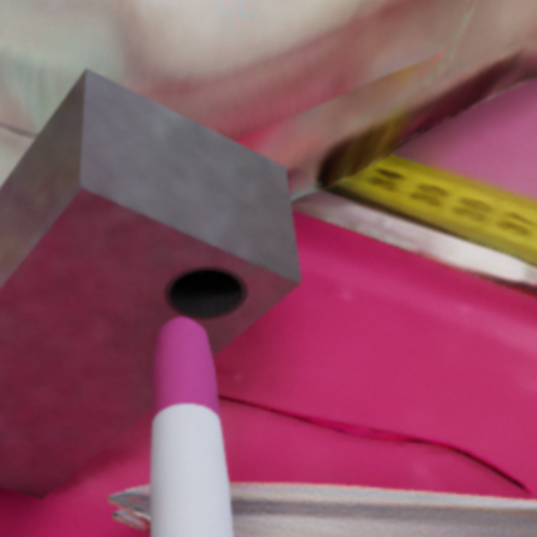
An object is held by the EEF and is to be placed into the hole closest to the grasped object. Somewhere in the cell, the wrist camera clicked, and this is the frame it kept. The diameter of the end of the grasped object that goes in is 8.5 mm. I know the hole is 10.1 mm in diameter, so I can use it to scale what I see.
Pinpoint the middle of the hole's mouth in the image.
(205, 293)
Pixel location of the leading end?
(181, 327)
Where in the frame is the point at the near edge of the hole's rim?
(205, 270)
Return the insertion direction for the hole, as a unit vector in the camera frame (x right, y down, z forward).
[0.05, -0.77, 0.63]
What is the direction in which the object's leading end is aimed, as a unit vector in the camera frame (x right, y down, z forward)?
[0.05, -0.70, 0.72]
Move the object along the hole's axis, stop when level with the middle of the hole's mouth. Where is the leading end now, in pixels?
(179, 286)
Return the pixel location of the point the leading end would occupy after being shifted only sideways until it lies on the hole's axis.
(208, 334)
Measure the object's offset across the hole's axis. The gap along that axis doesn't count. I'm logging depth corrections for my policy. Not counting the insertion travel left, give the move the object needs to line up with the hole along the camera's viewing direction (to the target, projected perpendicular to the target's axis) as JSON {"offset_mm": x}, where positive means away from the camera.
{"offset_mm": 2}
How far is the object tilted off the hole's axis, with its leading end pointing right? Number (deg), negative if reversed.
-1
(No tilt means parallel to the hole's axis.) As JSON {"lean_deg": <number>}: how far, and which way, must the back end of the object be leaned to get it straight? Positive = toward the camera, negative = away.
{"lean_deg": -7}
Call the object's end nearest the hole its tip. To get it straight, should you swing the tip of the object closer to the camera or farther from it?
closer
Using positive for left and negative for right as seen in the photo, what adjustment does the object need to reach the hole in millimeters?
-4 mm
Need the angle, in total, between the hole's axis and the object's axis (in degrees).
7°
